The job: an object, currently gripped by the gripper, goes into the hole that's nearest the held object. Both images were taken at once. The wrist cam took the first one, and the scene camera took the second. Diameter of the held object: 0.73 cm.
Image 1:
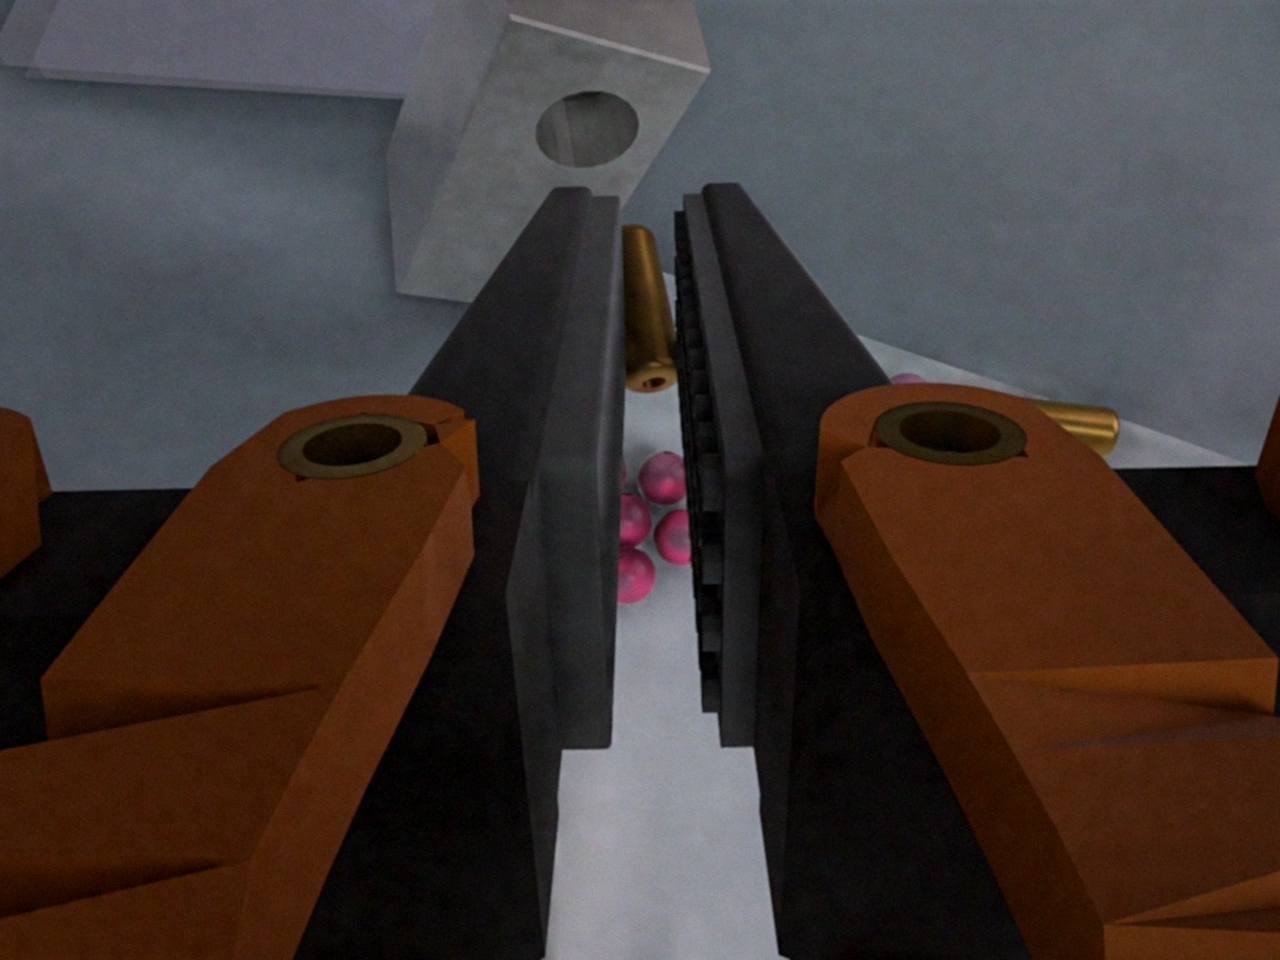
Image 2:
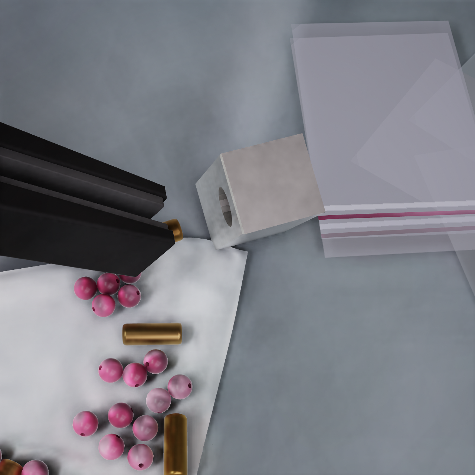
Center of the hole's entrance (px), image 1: [587, 131]
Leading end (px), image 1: [624, 238]
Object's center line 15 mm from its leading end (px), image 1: [647, 348]
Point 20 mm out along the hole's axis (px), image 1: [610, 261]
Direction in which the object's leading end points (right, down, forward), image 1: [-0.18, -0.93, 0.33]
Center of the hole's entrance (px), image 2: [225, 206]
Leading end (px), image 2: [180, 228]
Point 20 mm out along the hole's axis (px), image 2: [164, 223]
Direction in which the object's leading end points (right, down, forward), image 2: [0.94, -0.31, 0.16]
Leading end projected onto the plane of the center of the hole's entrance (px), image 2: [227, 215]
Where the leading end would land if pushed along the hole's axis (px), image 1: [606, 139]
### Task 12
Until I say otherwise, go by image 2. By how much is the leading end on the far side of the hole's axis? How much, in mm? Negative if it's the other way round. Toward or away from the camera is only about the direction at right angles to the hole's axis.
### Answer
0
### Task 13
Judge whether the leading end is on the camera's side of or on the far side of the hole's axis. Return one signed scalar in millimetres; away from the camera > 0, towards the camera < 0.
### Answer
0
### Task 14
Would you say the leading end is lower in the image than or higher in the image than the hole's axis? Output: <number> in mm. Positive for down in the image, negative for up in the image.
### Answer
+3
